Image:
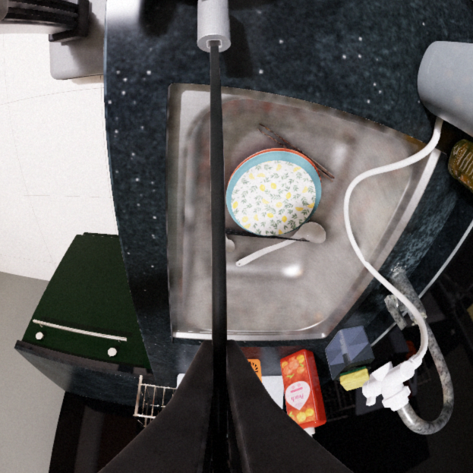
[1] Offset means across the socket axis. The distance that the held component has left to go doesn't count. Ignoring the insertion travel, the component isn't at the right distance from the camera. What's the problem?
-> It's too close to the camera.

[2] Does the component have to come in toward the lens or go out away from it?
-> out

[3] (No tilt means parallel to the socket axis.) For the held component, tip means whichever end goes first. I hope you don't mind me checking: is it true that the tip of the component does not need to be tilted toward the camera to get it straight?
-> No

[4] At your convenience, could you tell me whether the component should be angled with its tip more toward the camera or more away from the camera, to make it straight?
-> Toward
